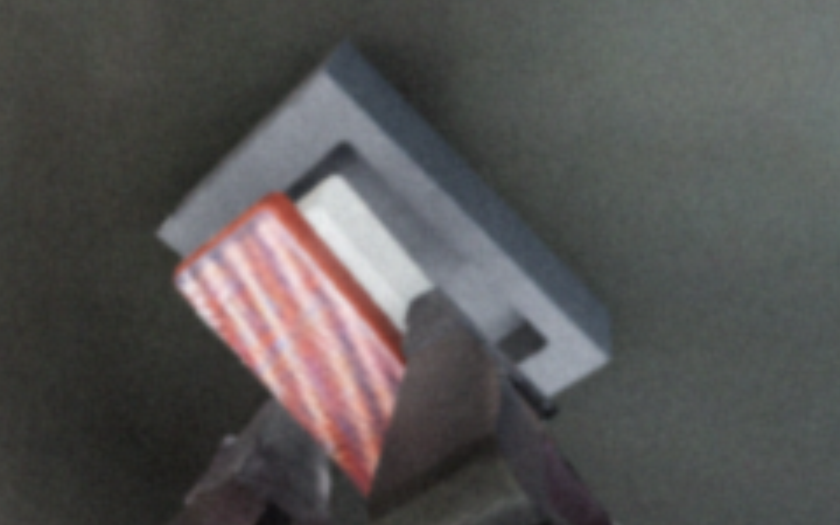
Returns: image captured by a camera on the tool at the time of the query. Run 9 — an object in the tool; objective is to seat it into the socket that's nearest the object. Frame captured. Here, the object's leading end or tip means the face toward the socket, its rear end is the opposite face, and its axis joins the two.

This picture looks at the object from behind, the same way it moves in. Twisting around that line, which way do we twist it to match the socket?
Counterclockwise.

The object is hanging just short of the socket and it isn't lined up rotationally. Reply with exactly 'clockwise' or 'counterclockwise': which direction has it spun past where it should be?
clockwise

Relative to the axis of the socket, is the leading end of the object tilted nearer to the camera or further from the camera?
Further

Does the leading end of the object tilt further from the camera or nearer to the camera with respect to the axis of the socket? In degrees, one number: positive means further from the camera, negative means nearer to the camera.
+8

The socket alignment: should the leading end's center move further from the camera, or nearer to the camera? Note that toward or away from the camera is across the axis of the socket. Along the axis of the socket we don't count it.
Further

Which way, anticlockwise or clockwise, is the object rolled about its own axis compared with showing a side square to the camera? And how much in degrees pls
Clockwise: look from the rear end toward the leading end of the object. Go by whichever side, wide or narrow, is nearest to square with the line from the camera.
Clockwise, 34°

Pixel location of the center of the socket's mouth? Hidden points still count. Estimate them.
(398, 286)

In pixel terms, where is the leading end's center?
(384, 339)

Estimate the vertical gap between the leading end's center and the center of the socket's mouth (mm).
32.9 mm

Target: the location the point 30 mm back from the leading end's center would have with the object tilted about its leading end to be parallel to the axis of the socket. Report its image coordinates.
(353, 431)

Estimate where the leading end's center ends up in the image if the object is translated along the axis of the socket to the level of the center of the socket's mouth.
(409, 260)
